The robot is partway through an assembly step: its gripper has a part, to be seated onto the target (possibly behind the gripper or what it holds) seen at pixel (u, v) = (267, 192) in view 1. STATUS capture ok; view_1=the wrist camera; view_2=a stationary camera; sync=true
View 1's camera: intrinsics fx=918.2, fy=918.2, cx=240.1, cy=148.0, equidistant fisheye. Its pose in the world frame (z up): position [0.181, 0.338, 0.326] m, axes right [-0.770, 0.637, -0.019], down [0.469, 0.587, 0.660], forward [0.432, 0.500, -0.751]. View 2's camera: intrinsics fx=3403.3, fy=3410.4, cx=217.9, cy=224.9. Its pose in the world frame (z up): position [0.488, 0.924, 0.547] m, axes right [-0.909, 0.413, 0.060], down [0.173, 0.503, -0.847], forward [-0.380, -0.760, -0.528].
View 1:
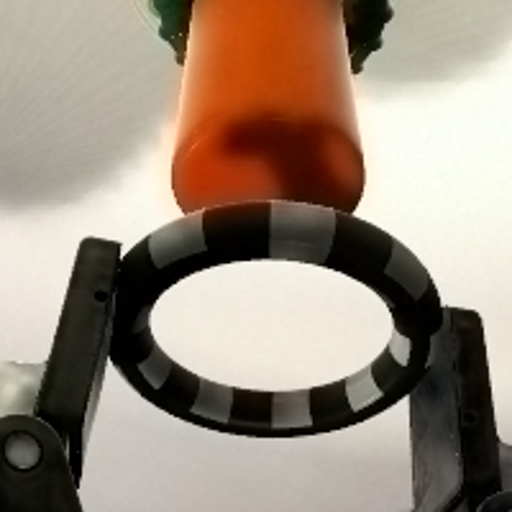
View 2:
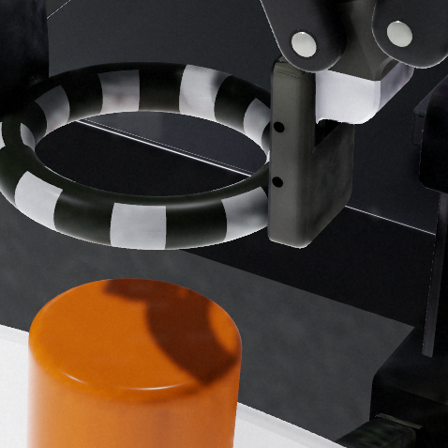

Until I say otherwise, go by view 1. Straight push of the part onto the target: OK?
Yes. It's lined up and straight, so guide it straight on.
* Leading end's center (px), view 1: [271, 312]
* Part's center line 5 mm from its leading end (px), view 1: [270, 334]
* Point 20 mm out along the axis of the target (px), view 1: [268, 265]
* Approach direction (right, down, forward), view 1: [0.02, -0.66, 0.75]
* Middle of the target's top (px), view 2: [135, 328]
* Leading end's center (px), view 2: [149, 175]
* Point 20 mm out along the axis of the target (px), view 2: [140, 238]
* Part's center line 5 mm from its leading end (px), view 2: [150, 151]
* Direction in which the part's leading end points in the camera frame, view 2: [-0.04, 0.86, 0.50]
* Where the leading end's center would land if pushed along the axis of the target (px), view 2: [141, 324]
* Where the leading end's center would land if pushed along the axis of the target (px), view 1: [270, 185]
